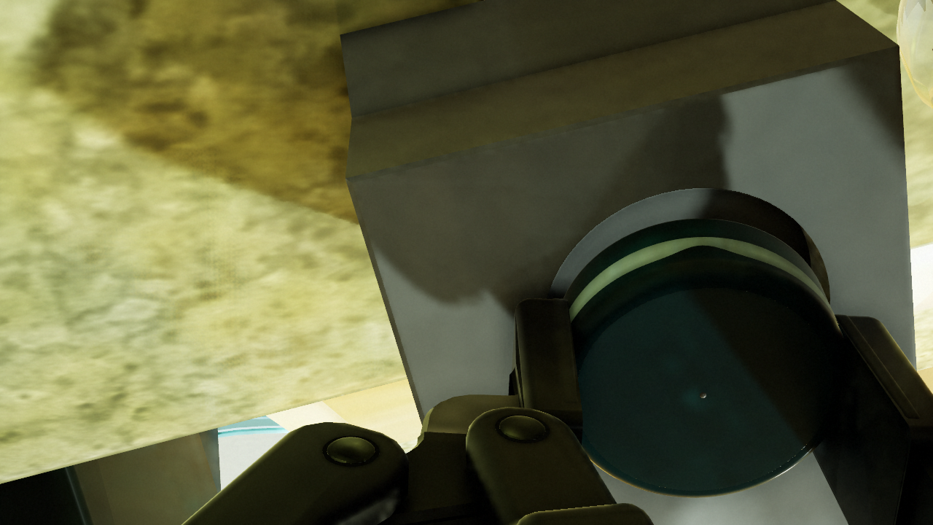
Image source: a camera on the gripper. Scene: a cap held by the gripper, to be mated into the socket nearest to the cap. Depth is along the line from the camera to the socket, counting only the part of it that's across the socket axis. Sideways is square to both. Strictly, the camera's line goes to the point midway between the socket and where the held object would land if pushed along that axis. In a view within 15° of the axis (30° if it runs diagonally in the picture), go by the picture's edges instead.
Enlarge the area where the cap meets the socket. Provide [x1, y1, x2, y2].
[433, 25, 933, 525]
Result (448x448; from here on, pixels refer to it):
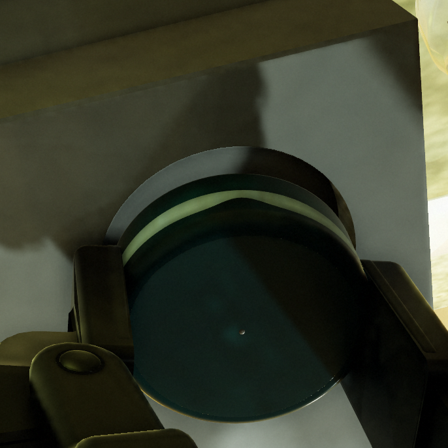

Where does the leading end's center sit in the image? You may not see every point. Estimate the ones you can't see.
(230, 278)

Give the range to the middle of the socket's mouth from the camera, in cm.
17.6 cm

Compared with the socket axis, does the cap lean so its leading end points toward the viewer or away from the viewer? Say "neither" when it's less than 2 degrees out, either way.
neither

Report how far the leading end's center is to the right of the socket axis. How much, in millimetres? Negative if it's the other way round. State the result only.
0

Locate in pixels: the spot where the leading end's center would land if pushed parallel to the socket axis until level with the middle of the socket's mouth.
(223, 262)

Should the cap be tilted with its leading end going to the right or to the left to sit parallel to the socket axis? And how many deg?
left, 6.7 degrees

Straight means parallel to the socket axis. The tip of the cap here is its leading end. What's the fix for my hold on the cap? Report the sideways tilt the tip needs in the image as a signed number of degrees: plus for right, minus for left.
-6.7°

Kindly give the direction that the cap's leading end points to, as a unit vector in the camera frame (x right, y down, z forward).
[0.05, -0.51, 0.86]

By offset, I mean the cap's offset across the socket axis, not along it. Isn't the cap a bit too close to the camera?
Yes

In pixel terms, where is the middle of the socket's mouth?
(227, 265)

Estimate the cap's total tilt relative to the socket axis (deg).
6.8 degrees

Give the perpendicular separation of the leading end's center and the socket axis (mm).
1 mm
